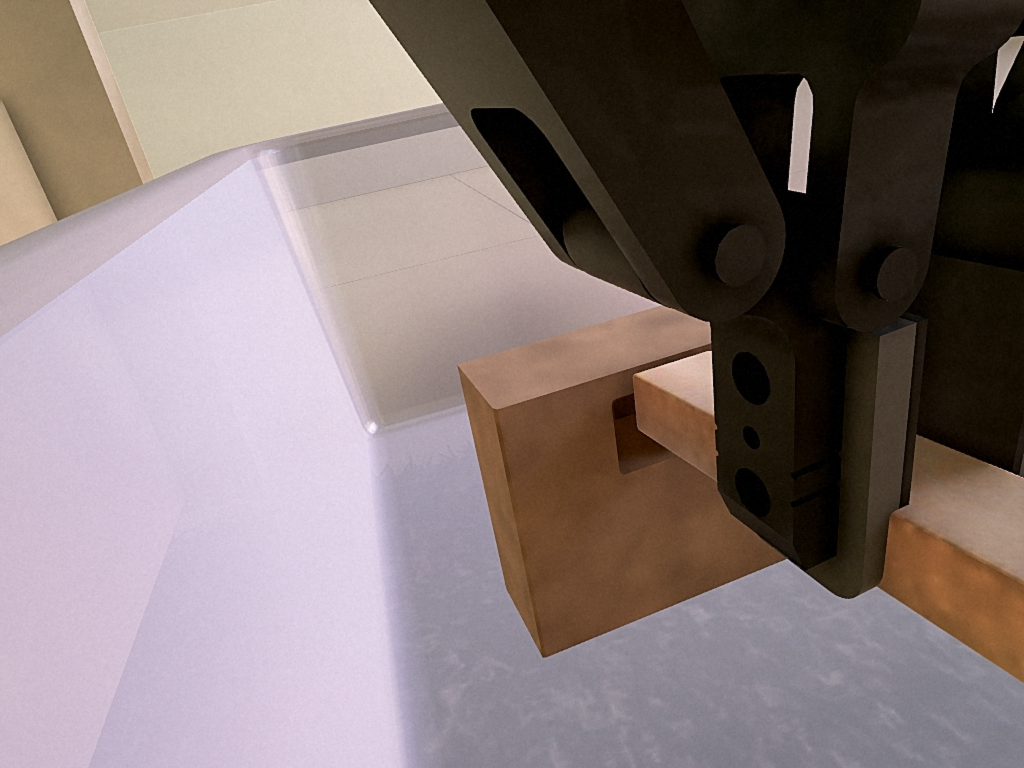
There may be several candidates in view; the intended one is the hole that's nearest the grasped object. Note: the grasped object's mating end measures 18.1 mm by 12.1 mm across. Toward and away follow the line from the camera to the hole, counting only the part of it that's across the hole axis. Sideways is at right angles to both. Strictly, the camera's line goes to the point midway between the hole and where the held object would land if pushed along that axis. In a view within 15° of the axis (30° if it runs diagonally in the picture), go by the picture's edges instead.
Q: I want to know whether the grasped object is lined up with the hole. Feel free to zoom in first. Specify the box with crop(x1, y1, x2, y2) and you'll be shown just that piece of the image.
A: crop(530, 260, 820, 550)
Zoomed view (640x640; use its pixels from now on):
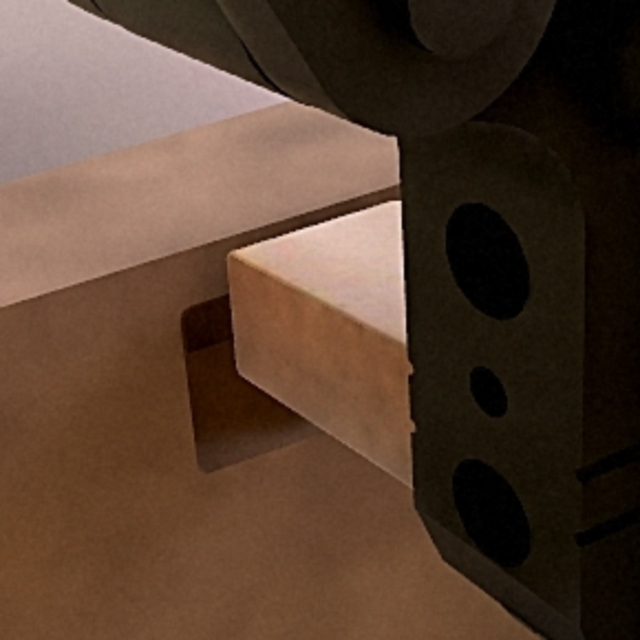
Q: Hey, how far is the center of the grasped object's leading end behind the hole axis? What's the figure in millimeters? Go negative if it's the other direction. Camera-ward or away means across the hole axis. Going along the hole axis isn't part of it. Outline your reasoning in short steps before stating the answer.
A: Leading end at (315, 285), hole at (302, 357)
Gap along the axis ≈ 2.0 mm
Pushed straight in, it lands at (303, 277)
Its miss has a component of 46.3 px toward the viewer
Scale that way ≈ 8.67 px/mm
Offset = 46.3 / 8.67 = 5.3 mm
=> -5.3
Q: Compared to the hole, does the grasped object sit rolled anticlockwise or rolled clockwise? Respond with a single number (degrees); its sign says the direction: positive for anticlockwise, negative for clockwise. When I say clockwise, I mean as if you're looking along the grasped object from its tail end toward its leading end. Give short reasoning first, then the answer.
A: Across its leading end, its midline runs from (311, 223) to (319, 345)
Matched to the hole, that would run from (309, 223) to (320, 344)
So it's rolled about 2° clockwise
=> -2
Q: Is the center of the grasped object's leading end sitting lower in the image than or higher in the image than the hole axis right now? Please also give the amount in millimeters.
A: Higher, 6.0 mm
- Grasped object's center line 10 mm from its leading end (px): (385, 322)
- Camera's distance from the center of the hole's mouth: 14.4 cm
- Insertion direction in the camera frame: [-0.33, -0.34, 0.88]
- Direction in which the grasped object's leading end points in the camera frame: [-0.38, -0.31, 0.87]
